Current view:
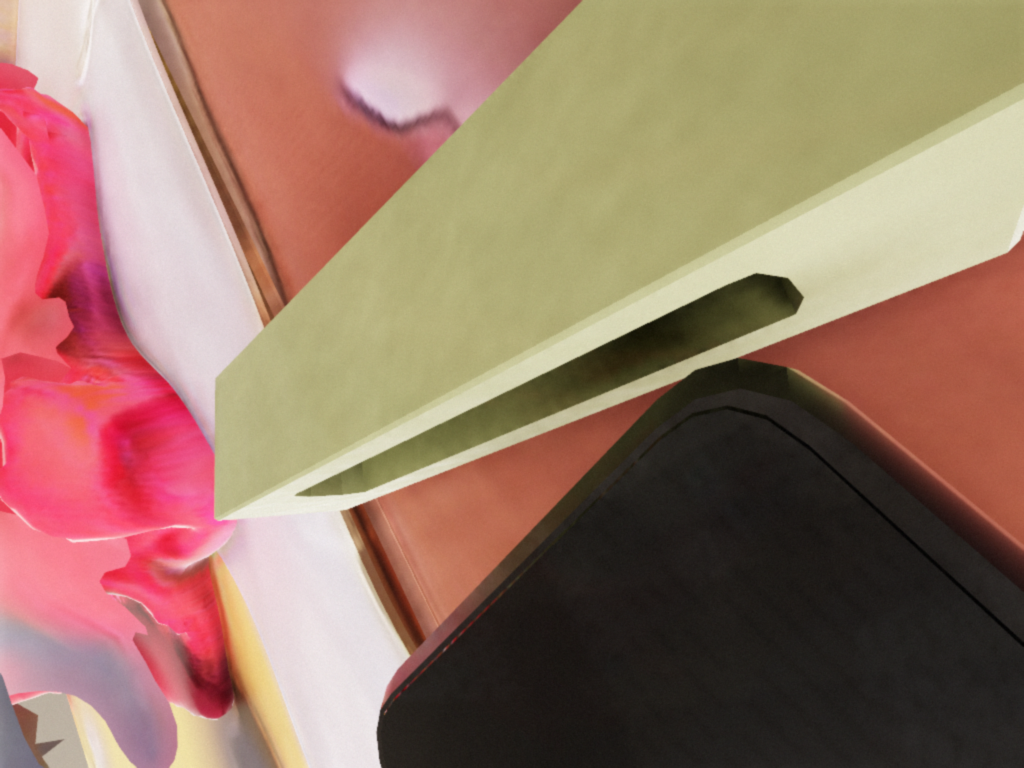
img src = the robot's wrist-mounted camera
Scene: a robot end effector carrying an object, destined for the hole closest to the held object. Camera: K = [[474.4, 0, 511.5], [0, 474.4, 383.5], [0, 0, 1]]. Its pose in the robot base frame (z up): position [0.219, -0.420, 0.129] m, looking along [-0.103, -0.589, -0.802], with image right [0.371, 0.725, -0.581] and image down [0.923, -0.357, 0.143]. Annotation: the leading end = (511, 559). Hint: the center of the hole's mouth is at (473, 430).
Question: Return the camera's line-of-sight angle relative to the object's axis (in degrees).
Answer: 77°
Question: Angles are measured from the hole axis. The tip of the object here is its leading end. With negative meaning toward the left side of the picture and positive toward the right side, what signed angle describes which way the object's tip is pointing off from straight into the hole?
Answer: -20°
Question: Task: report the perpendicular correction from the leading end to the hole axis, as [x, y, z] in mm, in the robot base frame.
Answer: [-0.4, -0.9, 1.3]
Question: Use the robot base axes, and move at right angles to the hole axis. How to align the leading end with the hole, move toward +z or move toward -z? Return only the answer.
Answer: +z
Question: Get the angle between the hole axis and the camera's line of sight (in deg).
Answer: 76°
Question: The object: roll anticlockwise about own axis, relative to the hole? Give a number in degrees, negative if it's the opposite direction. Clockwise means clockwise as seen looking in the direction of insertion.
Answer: 2
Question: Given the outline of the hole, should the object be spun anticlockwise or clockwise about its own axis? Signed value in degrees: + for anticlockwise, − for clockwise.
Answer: -2
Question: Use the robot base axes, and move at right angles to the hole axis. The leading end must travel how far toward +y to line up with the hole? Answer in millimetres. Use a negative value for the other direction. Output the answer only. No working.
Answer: -1
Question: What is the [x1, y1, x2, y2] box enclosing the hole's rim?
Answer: [287, 261, 812, 498]
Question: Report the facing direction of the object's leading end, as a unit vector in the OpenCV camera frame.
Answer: [-0.52, -0.70, 0.49]
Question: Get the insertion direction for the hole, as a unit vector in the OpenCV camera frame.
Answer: [-0.20, -0.93, 0.32]
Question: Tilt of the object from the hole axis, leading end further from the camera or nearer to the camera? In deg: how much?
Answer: further, 15°
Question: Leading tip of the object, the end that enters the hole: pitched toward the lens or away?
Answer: Away
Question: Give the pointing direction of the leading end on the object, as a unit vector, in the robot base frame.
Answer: [-0.89, -0.42, -0.19]
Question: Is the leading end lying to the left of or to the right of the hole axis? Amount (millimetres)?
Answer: right, 2 mm
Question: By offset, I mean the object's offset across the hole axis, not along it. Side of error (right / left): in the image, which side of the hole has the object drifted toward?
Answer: Right
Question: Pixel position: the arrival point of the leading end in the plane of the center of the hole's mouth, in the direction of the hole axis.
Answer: (486, 428)
